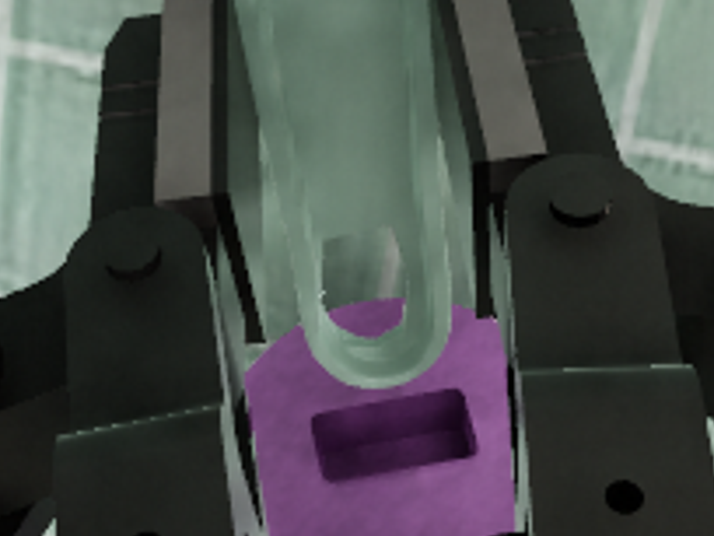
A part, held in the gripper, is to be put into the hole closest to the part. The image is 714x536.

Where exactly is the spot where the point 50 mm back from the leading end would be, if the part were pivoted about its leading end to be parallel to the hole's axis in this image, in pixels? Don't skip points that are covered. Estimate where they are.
(348, 112)
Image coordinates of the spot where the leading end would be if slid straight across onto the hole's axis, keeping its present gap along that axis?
(384, 370)
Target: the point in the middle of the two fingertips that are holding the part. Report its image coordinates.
(338, 50)
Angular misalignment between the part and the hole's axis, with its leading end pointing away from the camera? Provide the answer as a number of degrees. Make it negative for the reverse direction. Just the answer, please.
-4
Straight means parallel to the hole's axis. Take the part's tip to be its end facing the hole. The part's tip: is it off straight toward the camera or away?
Toward, by 4°.
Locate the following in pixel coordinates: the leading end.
(382, 370)
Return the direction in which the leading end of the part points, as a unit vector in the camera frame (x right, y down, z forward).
[0.14, 0.68, 0.72]
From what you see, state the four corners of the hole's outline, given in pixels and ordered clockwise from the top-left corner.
(309, 414), (462, 385), (480, 455), (321, 485)
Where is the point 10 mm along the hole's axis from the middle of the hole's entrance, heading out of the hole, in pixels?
(387, 397)
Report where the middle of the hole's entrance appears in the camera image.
(392, 434)
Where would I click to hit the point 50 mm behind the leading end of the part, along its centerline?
(342, 92)
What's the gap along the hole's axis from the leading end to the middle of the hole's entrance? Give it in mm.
16.7 mm
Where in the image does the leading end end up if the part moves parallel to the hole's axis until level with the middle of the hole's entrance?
(391, 434)
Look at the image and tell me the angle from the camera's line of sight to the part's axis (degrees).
41°
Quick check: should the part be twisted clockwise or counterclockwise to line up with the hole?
counterclockwise
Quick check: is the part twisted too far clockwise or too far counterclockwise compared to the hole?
clockwise
